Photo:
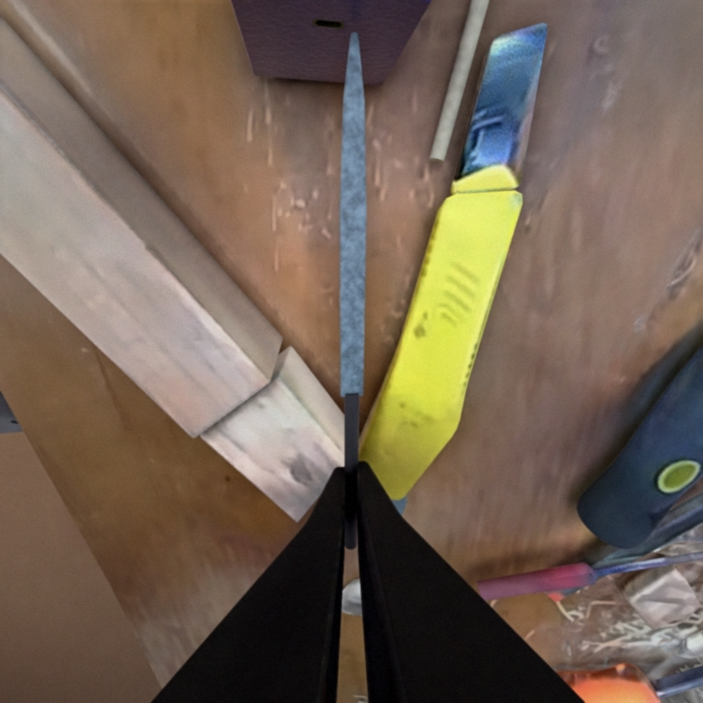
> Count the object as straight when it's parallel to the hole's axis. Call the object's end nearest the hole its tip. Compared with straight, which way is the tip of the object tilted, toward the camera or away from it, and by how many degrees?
Away from the camera, 3°
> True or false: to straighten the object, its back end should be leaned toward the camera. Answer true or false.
false
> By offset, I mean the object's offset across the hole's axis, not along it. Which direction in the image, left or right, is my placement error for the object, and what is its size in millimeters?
Right, 5.6 mm
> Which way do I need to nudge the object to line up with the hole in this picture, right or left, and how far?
Left, 5.6 mm
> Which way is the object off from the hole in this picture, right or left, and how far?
Right, 5.6 mm
